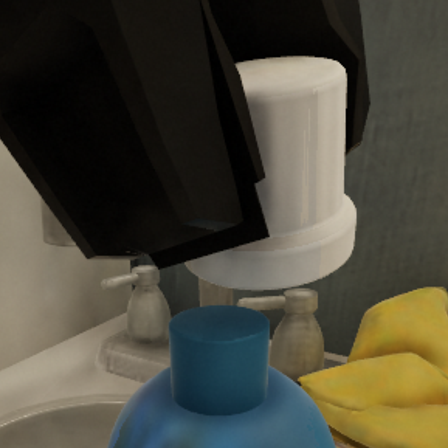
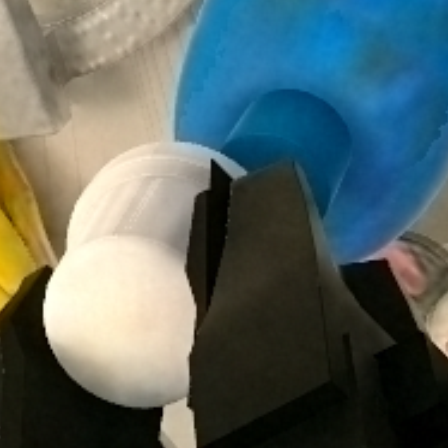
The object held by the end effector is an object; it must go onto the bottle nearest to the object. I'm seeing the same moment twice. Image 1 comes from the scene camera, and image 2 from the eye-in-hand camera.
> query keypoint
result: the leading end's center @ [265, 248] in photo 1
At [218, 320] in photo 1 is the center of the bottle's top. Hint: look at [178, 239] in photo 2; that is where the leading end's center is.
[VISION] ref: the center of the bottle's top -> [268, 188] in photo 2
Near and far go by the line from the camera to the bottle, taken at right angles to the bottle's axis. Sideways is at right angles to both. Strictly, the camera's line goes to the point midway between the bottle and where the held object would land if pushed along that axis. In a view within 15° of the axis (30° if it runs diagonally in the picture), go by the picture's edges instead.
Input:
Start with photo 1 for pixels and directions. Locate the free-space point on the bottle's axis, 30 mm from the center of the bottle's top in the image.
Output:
[217, 95]
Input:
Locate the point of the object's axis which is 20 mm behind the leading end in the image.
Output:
[263, 104]
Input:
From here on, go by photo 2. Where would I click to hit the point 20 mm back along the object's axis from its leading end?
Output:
[139, 311]
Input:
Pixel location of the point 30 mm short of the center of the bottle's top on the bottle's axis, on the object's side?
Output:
[187, 331]
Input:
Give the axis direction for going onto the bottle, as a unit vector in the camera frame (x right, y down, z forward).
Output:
[0.33, -0.41, 0.85]
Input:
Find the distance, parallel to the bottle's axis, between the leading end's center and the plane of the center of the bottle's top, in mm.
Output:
9.2 mm
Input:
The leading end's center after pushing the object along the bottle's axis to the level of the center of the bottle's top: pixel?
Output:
[203, 200]
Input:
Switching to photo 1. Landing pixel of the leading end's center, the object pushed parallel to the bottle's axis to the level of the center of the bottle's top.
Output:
[263, 306]
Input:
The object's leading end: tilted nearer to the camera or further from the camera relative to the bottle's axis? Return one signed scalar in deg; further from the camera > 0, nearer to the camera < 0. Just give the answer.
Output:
13
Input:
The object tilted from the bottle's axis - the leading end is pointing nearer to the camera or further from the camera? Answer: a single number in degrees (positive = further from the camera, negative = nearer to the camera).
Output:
13
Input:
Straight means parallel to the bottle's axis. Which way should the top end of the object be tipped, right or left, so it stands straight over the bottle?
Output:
It should be tipped right.
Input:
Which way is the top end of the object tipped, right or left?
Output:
It's tipped left.
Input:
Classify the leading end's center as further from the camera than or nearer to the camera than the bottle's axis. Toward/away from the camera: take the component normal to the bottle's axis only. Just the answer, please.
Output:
further
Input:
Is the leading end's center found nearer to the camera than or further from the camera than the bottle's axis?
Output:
further
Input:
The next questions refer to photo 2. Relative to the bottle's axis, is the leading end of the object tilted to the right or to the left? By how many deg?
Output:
left, 2 degrees
